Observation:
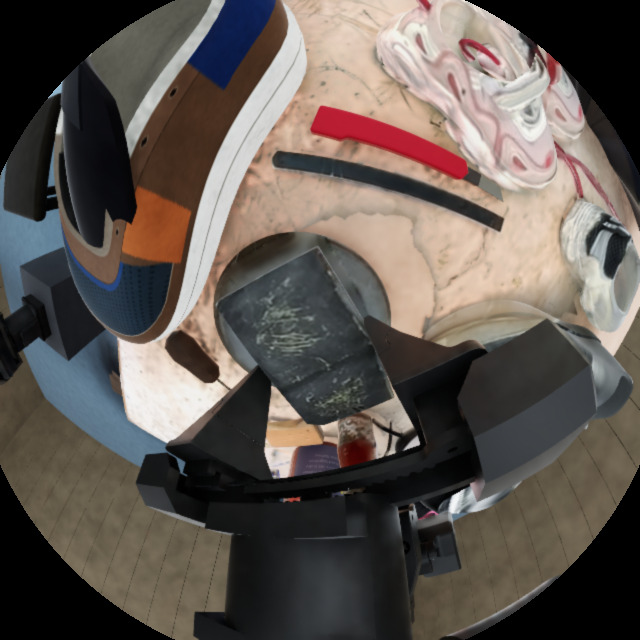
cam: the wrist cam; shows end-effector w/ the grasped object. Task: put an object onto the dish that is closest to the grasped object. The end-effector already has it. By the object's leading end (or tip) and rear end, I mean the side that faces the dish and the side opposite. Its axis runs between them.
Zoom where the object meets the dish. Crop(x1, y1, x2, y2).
crop(110, 110, 440, 440)
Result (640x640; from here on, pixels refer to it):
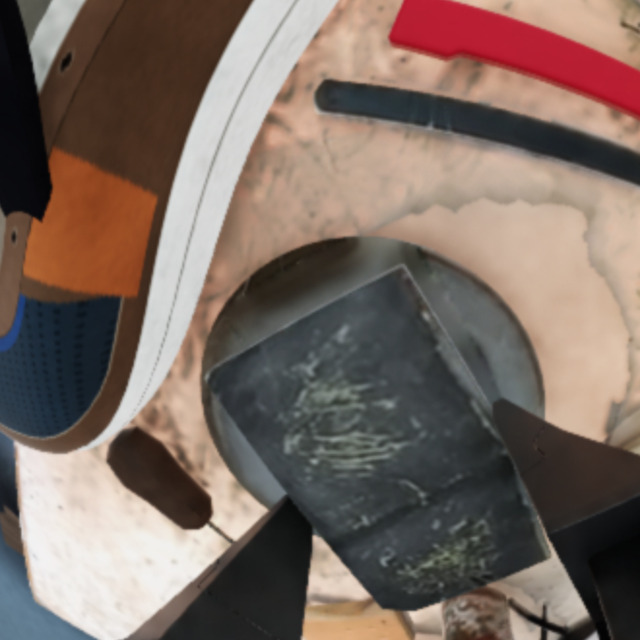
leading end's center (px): (396, 459)
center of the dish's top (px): (365, 422)
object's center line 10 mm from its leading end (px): (393, 476)
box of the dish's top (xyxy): [202, 241, 541, 548]
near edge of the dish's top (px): (396, 243)
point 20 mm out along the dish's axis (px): (358, 451)
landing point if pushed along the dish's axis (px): (401, 412)
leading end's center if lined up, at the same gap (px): (353, 470)
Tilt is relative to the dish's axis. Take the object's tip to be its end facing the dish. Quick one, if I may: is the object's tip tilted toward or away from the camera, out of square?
Away
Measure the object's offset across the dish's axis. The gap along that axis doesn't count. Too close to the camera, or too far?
Too close.
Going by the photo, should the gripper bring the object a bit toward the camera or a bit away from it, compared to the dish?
A bit away from the camera, 7.3 mm.
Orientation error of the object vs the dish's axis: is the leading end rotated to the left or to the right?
right
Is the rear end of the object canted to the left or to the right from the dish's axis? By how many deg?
left, 2°
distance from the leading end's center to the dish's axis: 14.7 mm
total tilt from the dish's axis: 4°
